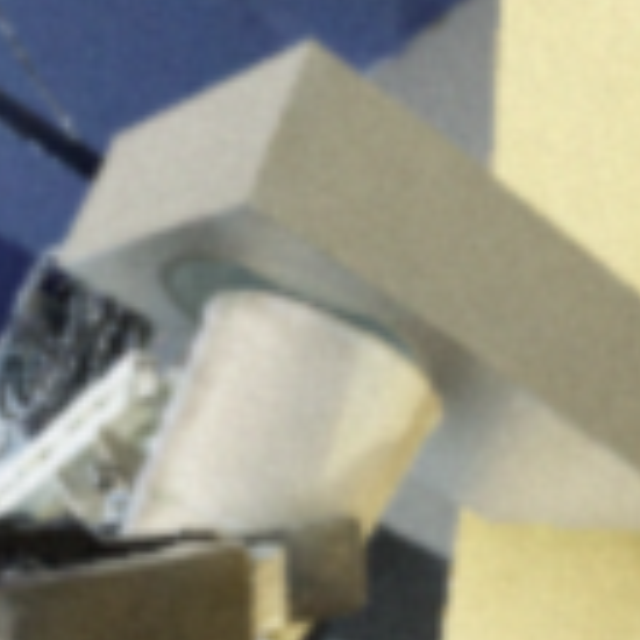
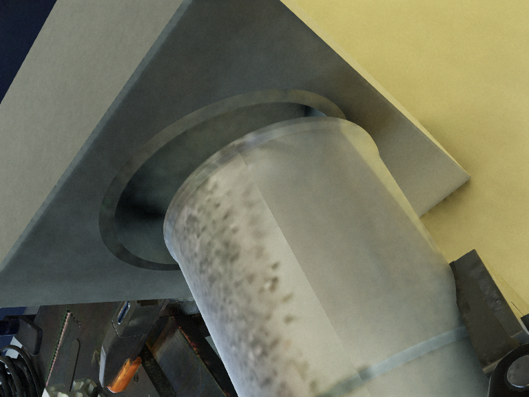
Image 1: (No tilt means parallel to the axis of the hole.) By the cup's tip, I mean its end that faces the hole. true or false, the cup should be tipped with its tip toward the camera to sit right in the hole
true
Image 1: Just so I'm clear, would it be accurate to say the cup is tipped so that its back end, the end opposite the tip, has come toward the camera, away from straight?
Yes
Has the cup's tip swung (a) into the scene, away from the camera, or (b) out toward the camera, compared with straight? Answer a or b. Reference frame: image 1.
a
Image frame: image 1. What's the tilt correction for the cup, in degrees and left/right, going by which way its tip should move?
5° left
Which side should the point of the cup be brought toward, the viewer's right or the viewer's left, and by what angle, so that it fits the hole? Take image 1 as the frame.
The viewer's left, 5°
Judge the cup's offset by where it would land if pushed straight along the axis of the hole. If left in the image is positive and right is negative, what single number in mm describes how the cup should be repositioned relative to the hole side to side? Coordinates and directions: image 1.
+10 mm
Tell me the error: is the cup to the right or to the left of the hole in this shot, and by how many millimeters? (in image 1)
To the right, 10 millimeters
